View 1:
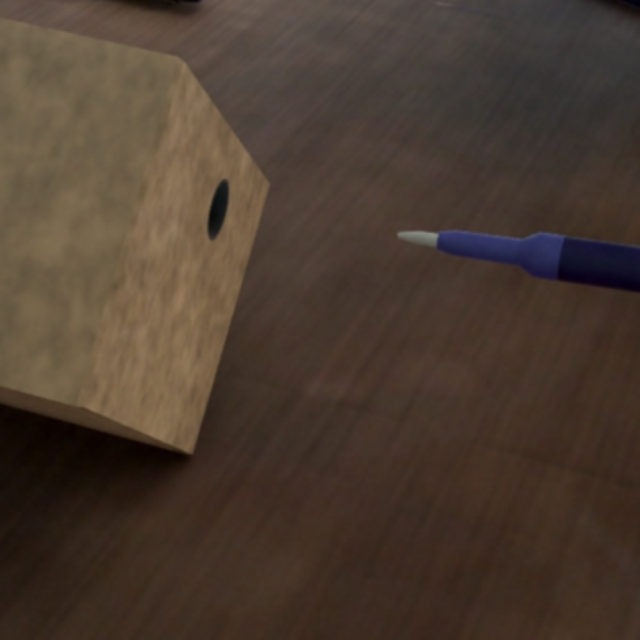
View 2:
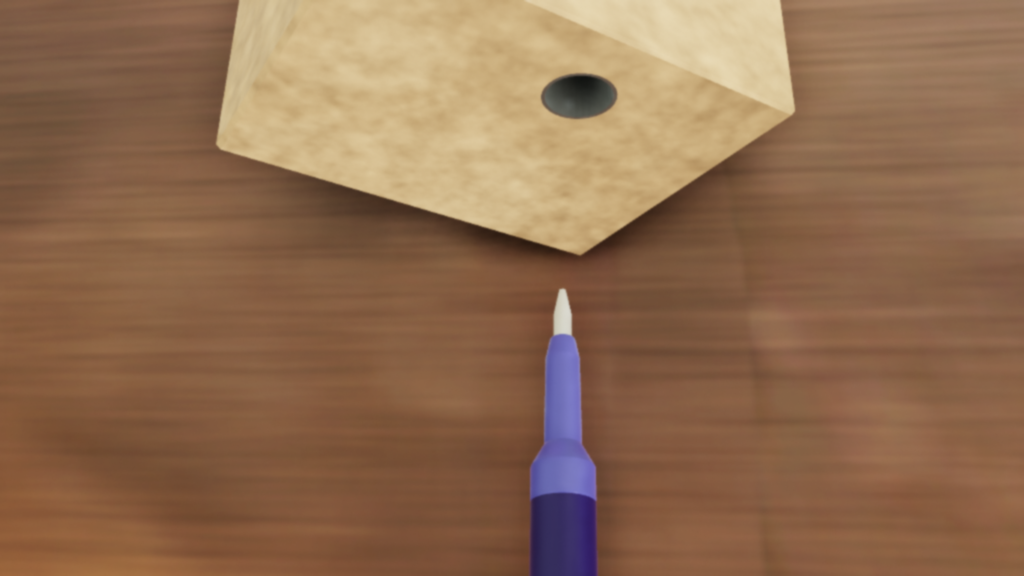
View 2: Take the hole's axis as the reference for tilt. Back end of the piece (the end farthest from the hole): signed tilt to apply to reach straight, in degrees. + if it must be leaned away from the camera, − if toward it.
6°

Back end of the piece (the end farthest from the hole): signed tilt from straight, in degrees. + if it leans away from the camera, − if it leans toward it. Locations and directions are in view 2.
-6°

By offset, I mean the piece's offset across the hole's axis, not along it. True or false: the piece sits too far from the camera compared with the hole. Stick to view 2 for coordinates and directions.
False

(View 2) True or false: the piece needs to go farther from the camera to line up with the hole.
True

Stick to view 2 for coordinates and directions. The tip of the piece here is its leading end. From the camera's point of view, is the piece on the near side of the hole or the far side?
The near side.

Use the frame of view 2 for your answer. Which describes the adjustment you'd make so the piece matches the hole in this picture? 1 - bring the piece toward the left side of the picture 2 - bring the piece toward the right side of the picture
2
